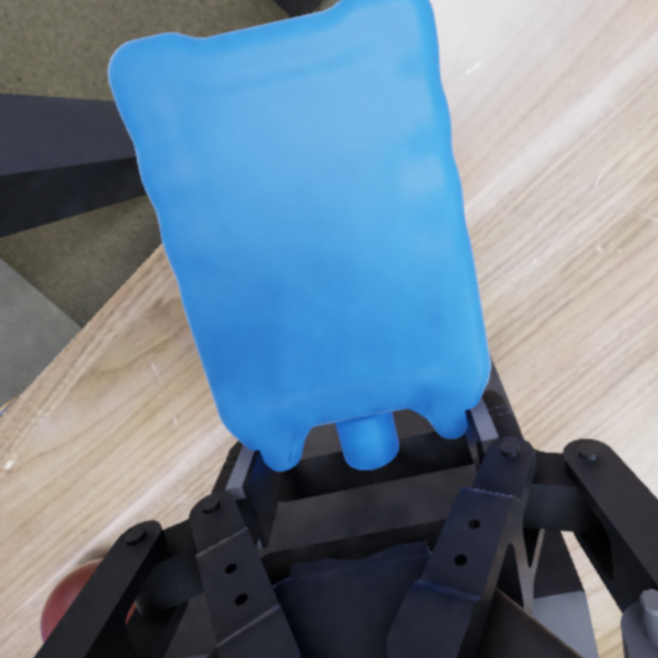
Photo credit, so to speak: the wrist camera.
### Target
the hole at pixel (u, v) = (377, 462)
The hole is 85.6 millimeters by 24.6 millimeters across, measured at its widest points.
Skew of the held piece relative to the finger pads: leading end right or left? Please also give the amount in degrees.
0°
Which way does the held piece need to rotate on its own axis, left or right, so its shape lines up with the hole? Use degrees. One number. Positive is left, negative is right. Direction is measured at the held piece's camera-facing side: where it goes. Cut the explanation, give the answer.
+3
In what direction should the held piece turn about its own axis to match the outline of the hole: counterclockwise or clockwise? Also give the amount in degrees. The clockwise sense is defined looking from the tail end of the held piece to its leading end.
3° clockwise
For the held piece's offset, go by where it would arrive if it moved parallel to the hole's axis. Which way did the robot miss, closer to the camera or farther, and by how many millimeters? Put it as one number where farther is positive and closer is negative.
-26.7 mm
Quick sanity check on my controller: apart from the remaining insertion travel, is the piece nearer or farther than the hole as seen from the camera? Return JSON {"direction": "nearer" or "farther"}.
{"direction": "nearer"}
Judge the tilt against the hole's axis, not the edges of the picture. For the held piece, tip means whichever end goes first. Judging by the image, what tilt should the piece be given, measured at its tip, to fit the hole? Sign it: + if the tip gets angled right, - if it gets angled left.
4°
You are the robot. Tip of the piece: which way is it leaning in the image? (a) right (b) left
b
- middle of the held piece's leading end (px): (372, 452)
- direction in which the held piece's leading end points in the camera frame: [0.20, 0.95, 0.25]
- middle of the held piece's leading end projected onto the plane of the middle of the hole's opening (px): (390, 508)
